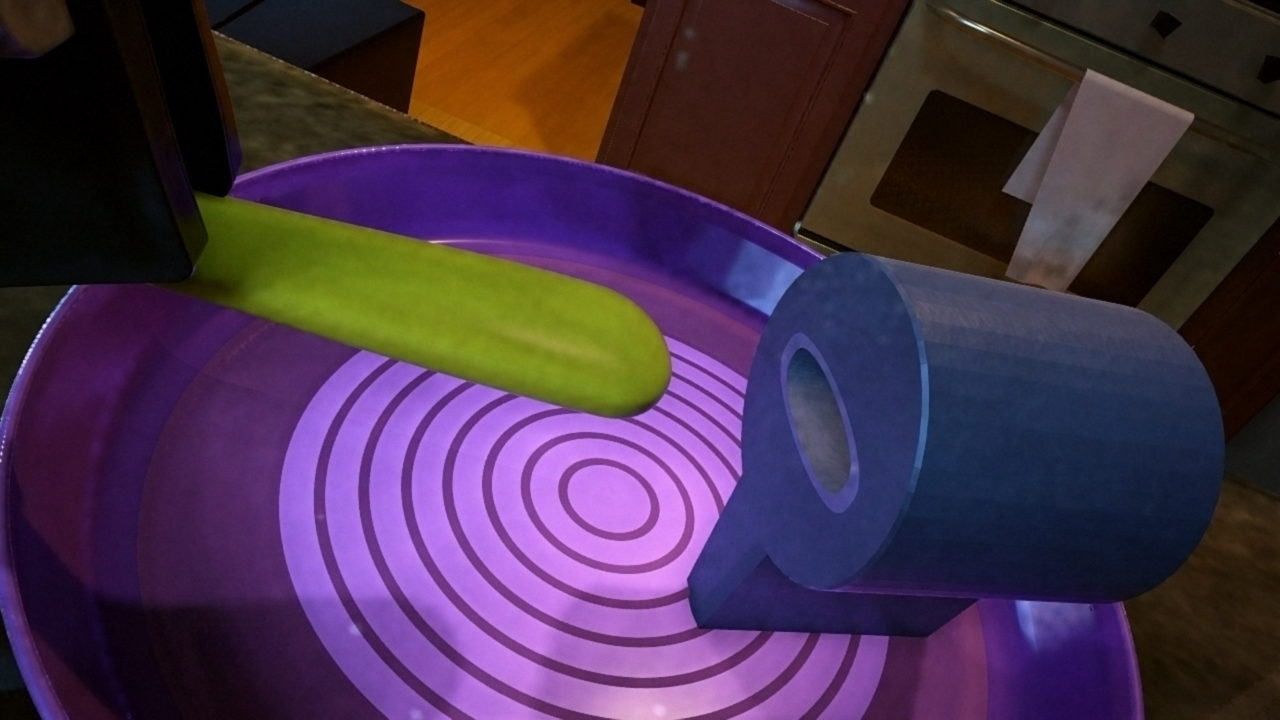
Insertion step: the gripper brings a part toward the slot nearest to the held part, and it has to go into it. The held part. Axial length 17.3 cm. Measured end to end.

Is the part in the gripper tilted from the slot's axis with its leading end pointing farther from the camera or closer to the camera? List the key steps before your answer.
If it were straight, the part would be seen about 69° from end-on
It's seen about 66° from end-on
Its tail end leans 69 - 66 = 3° closer to the camera, so its leading end points farther from the camera
Answer: Farther
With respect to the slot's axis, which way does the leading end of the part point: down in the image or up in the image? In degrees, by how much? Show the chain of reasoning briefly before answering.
Leading end at (668, 365)
50 mm back along its center line: (297, 265)
If it were straight, that would be at (287, 313)
The difference has a component of 47.3 px up in the image
At about 8.31 px/mm, that's 47.3 / 8.31 = 5.7 mm
Its tail end leans asin(5.7 / 50) = 7° that way, so its leading end points down in the image
Answer: Down, 7°
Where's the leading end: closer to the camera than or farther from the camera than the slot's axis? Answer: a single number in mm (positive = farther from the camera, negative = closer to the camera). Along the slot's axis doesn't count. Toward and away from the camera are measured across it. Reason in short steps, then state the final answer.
Leading end at (668, 365), slot at (816, 417)
Gap along the axis ≈ 19.5 mm
Pushed straight in, it lands at (790, 382)
Its miss has a component of 30.3 px farther from the camera
Scale that way ≈ 3.57 px/mm
Offset = 30.3 / 3.57 = 8.5 mm
Answer: +8.5
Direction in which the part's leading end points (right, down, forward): [0.90, 0.24, 0.38]
